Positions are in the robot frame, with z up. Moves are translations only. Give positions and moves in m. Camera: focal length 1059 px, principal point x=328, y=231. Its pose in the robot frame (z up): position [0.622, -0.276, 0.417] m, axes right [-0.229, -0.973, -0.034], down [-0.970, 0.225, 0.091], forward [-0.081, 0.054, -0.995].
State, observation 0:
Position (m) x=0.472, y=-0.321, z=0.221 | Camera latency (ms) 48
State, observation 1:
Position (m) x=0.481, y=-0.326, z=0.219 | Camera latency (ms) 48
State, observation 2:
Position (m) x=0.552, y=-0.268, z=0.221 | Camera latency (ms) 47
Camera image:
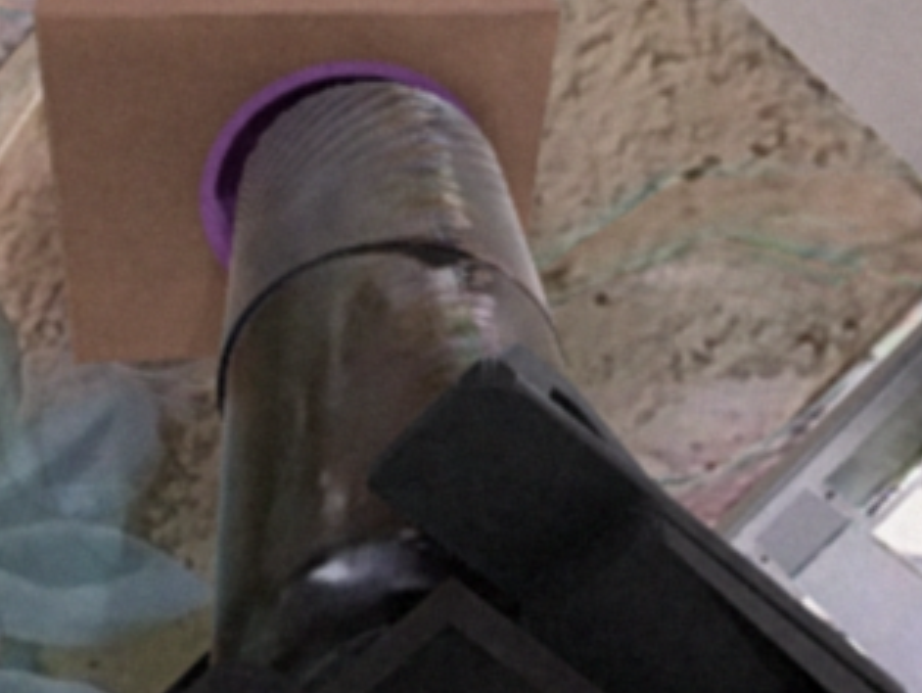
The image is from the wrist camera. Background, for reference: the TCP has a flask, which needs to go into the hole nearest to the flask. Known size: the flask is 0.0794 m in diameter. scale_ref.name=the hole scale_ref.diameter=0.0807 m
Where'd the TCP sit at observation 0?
x=0.472, y=-0.321, z=0.221
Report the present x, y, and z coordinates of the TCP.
x=0.552, y=-0.268, z=0.221
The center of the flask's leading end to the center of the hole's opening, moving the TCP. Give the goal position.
x=0.556, y=-0.262, z=0.214
